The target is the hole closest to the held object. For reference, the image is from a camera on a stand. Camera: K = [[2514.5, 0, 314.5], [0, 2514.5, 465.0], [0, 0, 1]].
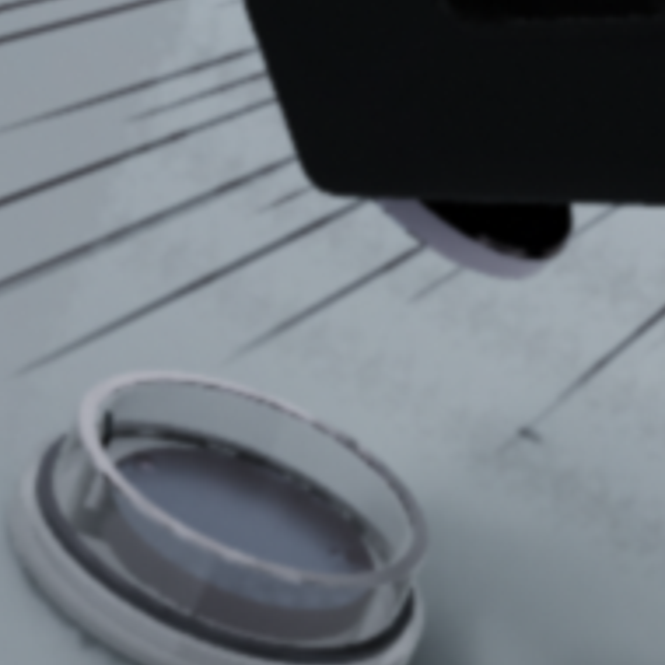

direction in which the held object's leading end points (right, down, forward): [-0.61, 0.58, 0.54]
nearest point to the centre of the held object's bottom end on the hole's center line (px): (398, 150)
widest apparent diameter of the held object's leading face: 315 px
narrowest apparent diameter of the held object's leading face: 138 px
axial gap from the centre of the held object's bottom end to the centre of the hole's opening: 24.9 mm
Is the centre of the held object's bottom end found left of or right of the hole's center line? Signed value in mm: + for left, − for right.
-1.9
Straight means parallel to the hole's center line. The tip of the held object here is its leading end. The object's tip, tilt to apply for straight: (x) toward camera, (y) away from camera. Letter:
x
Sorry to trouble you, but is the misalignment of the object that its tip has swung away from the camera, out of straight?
Yes
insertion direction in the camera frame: [-0.37, 0.82, 0.43]
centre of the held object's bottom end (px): (424, 164)
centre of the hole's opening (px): (256, 472)
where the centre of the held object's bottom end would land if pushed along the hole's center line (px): (280, 487)
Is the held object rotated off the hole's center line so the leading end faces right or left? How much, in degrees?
left, 18°
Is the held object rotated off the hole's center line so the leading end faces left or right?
left
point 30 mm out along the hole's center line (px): (429, 79)
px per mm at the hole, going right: 14.8
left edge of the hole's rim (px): (104, 405)
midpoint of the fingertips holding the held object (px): (379, 79)
